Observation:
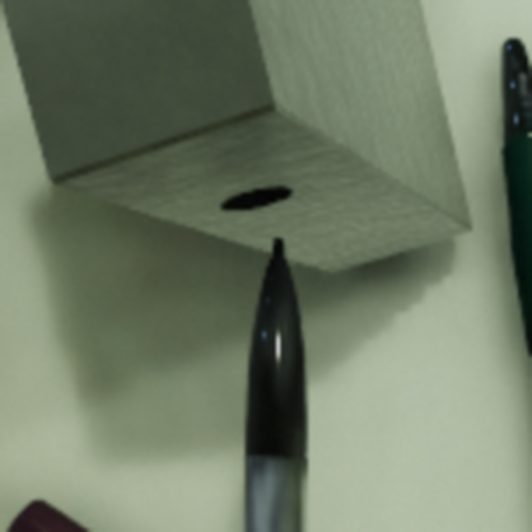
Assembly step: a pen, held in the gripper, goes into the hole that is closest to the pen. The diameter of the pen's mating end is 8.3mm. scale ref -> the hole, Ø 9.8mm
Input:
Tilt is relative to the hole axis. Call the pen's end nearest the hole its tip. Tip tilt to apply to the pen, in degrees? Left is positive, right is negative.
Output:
+15°
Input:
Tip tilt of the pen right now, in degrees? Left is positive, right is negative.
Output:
-15°
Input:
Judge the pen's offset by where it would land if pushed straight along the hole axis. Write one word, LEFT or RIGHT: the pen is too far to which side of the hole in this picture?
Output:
RIGHT
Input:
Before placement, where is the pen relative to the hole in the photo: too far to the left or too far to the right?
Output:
It's too far to the right.
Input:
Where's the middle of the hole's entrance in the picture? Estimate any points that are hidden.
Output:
(256, 199)
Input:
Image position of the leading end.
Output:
(278, 239)
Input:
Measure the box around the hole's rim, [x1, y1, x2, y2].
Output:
[220, 186, 293, 211]
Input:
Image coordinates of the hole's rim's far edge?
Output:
(259, 207)
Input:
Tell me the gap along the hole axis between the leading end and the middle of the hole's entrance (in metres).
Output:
0.0057 m
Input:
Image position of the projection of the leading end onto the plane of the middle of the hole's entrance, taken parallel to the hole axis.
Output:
(268, 195)
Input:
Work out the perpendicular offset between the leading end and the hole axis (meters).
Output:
0.0016 m
